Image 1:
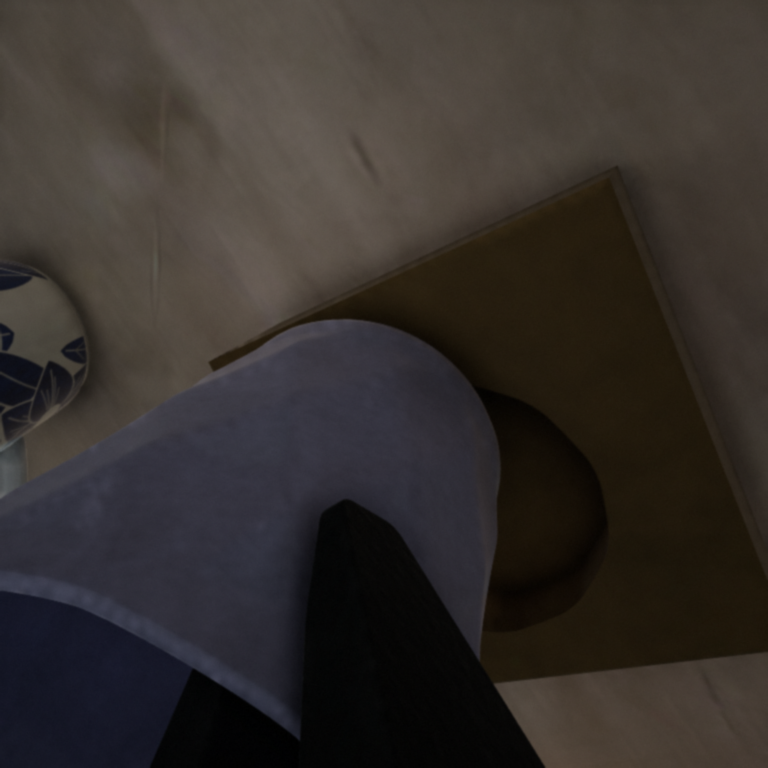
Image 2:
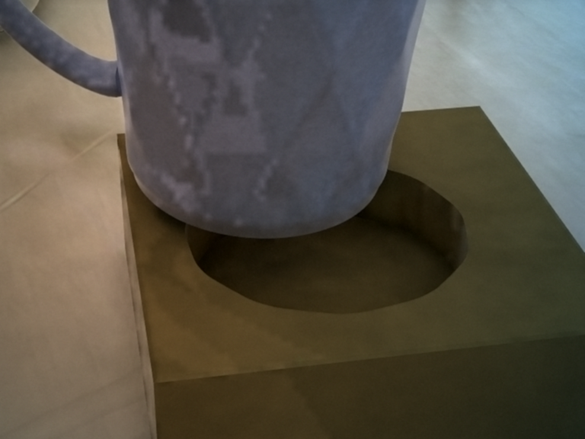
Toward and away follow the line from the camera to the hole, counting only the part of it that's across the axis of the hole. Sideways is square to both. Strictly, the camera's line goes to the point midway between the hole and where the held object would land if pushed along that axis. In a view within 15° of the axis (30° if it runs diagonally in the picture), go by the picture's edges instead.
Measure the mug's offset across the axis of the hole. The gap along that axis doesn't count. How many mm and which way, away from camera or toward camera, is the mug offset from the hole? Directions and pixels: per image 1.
4 mm toward the camera.
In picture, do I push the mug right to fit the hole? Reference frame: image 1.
Yes
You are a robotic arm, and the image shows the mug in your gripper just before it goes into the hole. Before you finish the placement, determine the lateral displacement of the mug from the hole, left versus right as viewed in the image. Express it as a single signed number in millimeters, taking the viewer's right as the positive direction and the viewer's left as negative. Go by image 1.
-30 mm
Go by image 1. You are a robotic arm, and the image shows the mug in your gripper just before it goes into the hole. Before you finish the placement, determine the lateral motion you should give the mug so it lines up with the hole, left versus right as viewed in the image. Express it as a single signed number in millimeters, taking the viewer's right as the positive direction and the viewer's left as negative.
+30 mm
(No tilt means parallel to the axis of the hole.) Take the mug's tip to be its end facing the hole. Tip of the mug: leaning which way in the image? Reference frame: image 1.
Left
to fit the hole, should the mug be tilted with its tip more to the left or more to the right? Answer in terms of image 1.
right
